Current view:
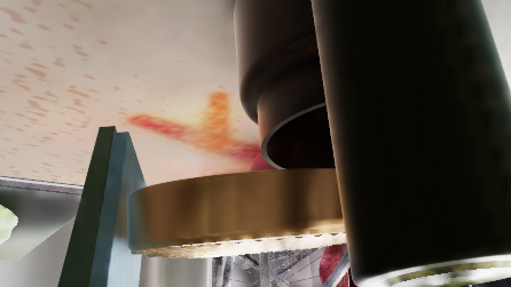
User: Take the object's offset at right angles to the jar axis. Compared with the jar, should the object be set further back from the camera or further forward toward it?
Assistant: Further forward
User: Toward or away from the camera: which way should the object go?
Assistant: Toward the camera
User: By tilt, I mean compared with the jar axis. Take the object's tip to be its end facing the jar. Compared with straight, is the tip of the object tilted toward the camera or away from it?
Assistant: The tip is tilted 12° toward the camera.
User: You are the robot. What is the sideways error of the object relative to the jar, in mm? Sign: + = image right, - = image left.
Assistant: -25.9 mm
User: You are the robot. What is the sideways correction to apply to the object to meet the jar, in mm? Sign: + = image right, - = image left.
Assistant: +25.9 mm
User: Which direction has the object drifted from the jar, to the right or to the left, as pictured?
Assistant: It has drifted to the left.
